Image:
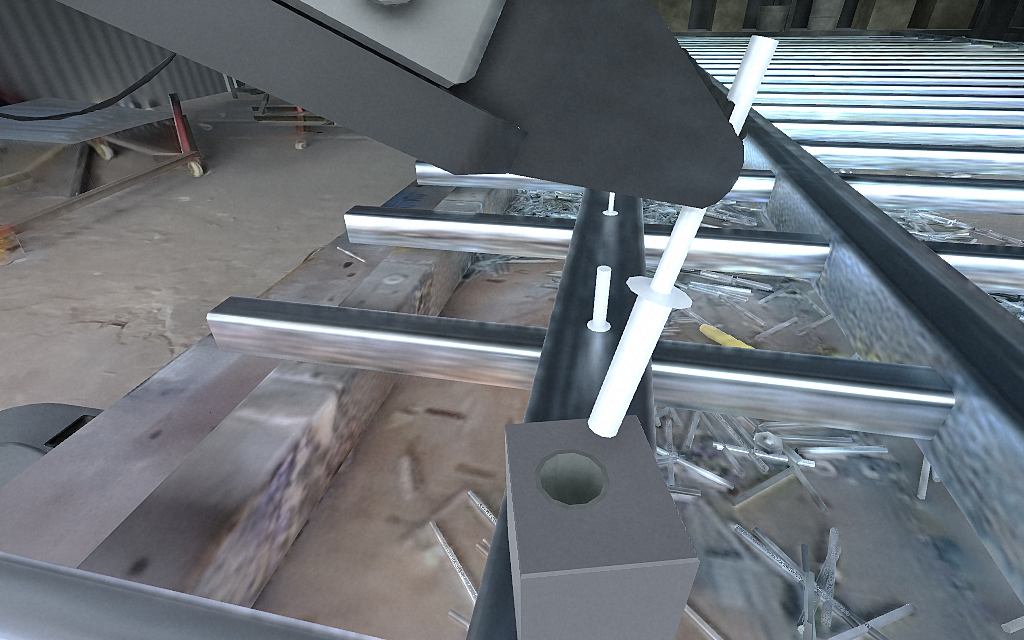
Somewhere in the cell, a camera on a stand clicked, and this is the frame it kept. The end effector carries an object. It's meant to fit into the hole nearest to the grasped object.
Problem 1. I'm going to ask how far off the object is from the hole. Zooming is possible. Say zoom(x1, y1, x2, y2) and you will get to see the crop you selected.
zoom(410, 240, 750, 580)
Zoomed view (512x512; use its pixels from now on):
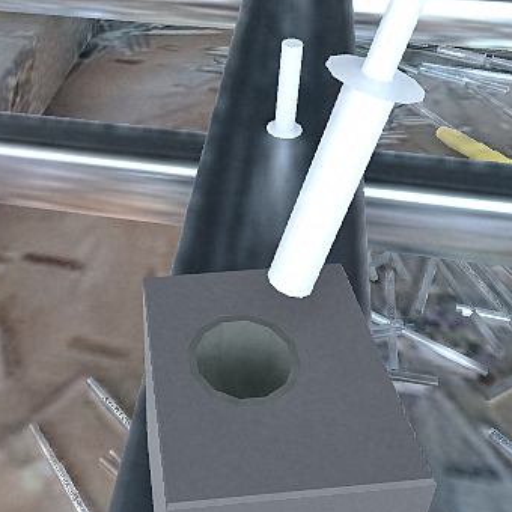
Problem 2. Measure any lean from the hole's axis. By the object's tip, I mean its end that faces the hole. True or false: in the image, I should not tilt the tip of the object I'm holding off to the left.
True
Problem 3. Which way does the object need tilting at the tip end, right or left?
Right
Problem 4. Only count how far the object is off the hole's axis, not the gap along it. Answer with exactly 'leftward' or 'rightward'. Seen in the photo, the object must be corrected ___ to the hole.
leftward
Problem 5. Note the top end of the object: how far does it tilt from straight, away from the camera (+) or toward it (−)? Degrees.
6°
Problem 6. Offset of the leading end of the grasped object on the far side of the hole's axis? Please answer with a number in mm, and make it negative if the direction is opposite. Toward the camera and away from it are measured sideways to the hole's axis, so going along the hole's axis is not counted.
-0.3
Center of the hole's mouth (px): [243, 357]
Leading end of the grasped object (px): [290, 280]
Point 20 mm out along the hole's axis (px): [253, 224]
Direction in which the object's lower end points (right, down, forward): [-0.22, 0.85, 0.48]
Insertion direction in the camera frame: [0.02, 0.84, 0.54]
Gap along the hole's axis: 13.2 mm
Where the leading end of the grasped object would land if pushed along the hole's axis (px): [280, 365]
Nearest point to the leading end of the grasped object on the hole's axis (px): [249, 273]
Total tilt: 14 deg
